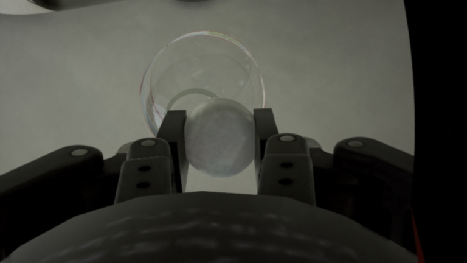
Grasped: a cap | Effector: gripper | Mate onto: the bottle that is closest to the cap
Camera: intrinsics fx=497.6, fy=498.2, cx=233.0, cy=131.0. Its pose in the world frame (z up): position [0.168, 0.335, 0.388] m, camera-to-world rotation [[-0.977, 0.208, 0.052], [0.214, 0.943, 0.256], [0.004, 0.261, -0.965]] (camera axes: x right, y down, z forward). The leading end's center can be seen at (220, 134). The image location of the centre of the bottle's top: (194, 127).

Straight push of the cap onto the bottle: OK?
No. Shift the cap 11 mm left. Then slide it straight on.
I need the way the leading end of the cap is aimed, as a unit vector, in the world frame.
[-0.01, -0.02, -1.00]
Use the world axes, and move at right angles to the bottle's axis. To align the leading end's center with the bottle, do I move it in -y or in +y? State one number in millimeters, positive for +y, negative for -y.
-2
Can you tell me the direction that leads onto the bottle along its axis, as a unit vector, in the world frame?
[0.00, 0.00, -1.00]
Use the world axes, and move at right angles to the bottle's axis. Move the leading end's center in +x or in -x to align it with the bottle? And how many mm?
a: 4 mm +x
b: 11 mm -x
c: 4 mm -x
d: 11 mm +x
d
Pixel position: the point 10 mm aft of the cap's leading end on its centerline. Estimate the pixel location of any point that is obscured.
(220, 141)
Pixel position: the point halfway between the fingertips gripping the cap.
(220, 134)
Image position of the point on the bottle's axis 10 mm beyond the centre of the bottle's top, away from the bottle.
(192, 134)
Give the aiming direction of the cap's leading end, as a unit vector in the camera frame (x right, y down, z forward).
[0.00, -0.28, 0.96]
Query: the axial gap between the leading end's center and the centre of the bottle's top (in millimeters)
12 mm
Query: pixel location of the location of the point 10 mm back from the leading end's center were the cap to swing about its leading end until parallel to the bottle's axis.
(220, 141)
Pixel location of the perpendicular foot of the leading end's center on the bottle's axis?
(192, 135)
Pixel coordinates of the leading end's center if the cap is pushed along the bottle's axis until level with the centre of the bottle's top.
(221, 126)
